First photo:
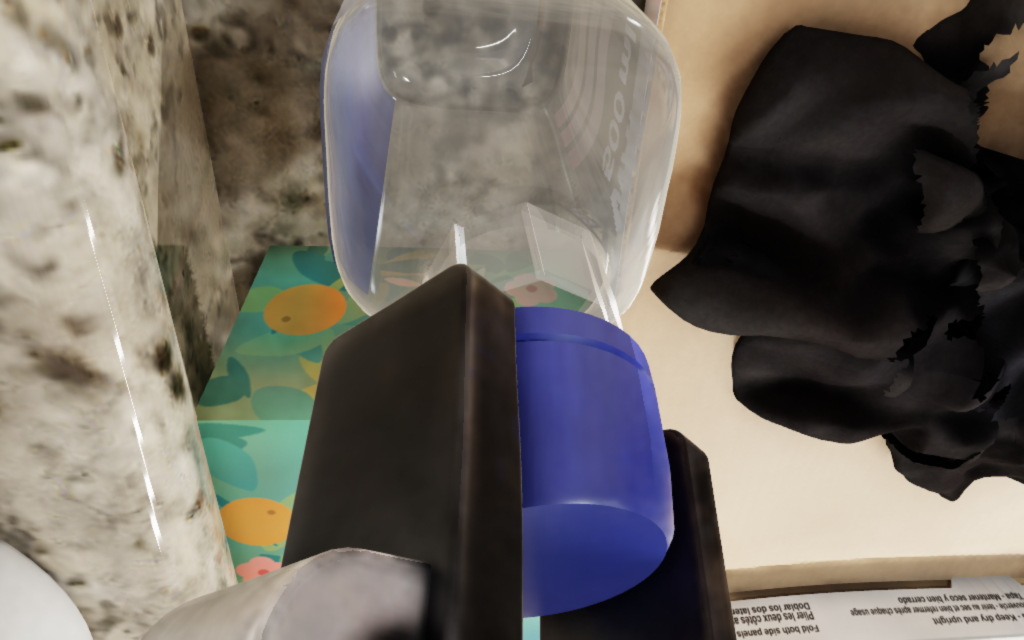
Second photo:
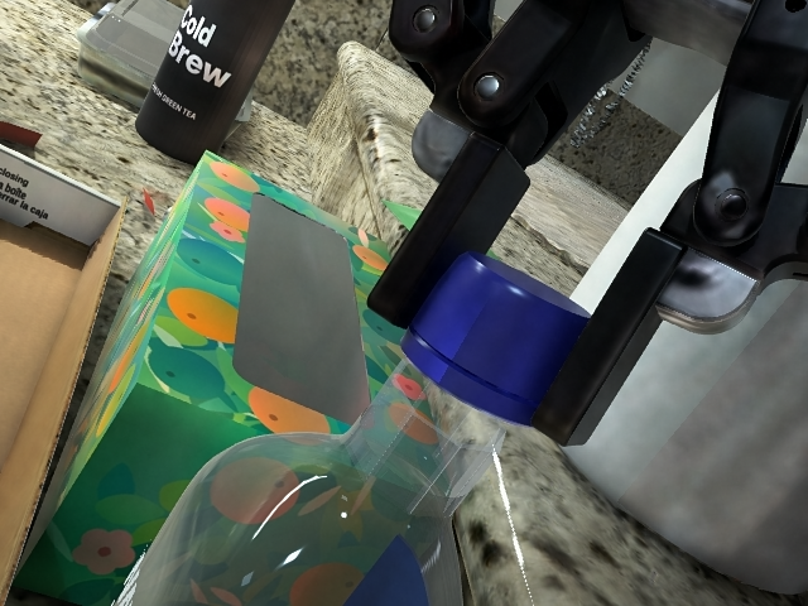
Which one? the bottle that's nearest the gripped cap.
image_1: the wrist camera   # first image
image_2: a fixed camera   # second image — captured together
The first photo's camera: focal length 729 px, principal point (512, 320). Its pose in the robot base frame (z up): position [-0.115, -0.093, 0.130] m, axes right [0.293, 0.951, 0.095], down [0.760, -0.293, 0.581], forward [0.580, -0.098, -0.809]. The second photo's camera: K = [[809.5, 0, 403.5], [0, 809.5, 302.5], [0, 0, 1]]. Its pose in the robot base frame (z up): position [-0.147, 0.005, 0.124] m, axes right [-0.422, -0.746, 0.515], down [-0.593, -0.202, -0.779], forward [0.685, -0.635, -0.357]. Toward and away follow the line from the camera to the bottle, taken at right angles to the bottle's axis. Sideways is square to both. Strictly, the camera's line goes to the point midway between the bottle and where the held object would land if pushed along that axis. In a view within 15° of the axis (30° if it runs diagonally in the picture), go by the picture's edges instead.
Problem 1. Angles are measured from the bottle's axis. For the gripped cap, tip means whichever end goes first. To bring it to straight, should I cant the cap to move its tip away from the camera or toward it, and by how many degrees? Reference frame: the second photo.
Tip away from the camera, 9°
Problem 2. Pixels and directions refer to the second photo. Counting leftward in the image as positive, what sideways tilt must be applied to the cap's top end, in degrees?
-7°
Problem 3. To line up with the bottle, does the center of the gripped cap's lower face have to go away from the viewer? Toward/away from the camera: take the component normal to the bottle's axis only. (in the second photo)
No
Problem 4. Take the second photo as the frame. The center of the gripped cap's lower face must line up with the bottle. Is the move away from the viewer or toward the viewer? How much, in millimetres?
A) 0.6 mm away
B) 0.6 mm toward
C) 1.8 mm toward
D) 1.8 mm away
C
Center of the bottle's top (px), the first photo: (528, 359)
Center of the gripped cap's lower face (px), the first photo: (515, 393)
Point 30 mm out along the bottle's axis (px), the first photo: (566, 566)
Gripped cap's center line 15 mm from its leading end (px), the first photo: (532, 508)
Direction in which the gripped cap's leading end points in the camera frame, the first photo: [-0.12, -0.73, 0.68]
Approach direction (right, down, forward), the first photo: [-0.10, -0.58, 0.81]
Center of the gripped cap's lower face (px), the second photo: (473, 384)
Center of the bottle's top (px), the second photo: (449, 404)
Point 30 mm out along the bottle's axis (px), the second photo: (542, 277)
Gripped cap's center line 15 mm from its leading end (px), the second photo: (512, 314)
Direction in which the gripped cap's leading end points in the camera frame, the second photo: [-0.45, 0.87, 0.20]
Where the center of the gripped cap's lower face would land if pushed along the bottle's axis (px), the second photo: (458, 405)
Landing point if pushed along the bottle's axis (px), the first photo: (510, 364)
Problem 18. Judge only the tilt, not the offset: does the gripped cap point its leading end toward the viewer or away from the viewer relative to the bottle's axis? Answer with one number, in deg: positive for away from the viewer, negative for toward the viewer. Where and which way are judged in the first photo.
-11
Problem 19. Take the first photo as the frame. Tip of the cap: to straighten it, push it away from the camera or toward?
Away
